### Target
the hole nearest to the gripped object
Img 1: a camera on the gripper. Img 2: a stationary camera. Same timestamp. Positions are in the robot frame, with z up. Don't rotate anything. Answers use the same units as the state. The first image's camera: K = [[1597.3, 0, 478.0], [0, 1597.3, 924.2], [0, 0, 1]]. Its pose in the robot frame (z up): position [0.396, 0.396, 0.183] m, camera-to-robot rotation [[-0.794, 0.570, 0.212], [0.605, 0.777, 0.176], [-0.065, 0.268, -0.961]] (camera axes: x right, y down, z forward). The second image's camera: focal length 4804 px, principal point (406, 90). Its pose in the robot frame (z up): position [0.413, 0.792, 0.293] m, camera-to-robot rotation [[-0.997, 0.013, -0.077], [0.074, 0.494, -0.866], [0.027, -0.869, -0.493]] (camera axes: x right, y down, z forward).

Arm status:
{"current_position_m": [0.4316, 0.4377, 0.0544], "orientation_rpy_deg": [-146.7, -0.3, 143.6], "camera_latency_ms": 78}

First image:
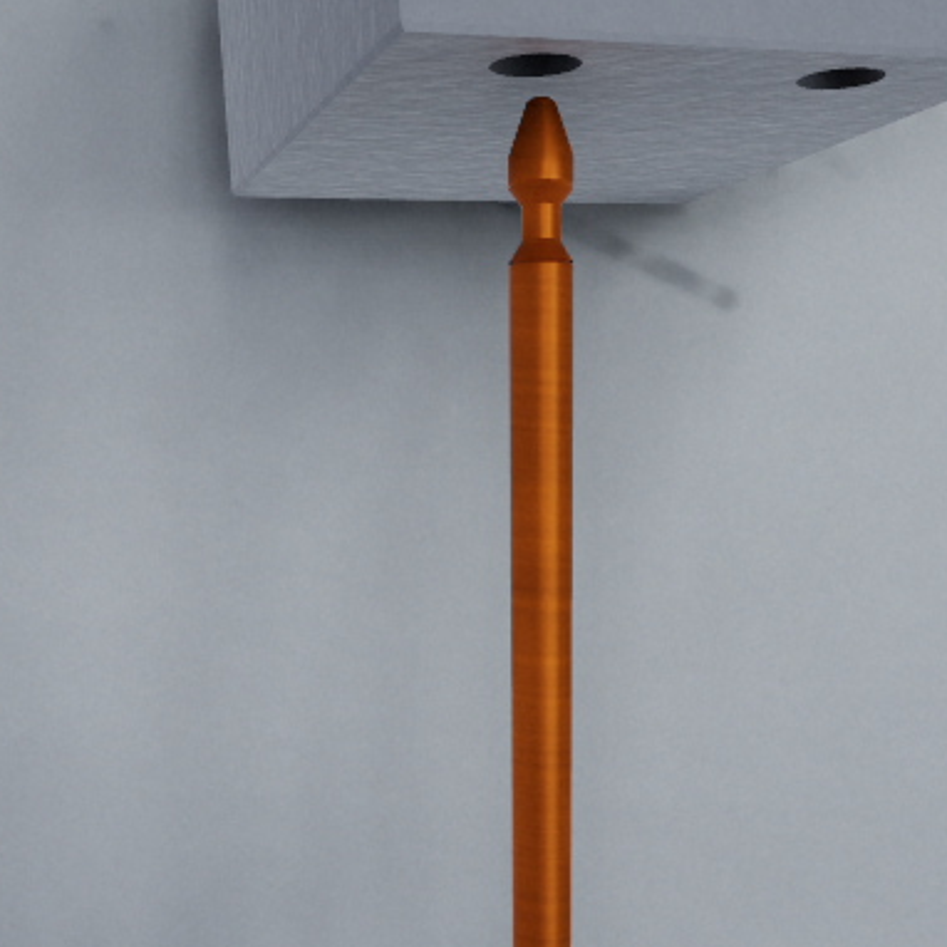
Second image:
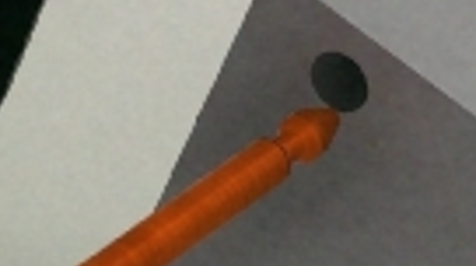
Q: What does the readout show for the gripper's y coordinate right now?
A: 0.4377
